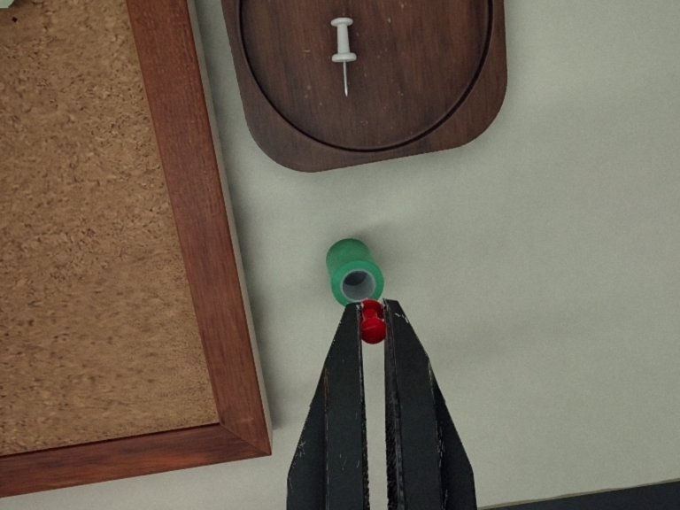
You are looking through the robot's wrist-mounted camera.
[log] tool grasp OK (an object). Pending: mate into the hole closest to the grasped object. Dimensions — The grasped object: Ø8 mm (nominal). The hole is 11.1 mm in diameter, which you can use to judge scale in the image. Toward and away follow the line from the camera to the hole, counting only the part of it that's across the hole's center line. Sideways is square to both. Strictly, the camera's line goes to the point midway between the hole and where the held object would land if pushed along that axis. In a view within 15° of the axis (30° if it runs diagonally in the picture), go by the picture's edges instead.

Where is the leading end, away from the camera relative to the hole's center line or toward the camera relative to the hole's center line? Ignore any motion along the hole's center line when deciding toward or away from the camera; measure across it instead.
Toward
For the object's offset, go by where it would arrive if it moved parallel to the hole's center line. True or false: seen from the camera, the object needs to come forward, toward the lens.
False
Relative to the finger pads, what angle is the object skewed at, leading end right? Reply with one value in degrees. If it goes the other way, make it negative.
-1.1
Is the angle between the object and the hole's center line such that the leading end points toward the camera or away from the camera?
Away
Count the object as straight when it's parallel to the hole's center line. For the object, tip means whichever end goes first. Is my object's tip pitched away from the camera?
Yes.
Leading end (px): [366, 297]
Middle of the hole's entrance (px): [358, 285]
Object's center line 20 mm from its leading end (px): [372, 326]
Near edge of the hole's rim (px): [352, 271]
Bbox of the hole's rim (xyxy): [342, 270, 373, 300]
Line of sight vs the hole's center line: 22.4°
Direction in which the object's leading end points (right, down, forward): [-0.03, -0.28, 0.96]
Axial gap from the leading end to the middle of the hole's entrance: 29.2 mm
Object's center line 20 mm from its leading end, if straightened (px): [377, 327]
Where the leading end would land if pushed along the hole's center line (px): [353, 264]
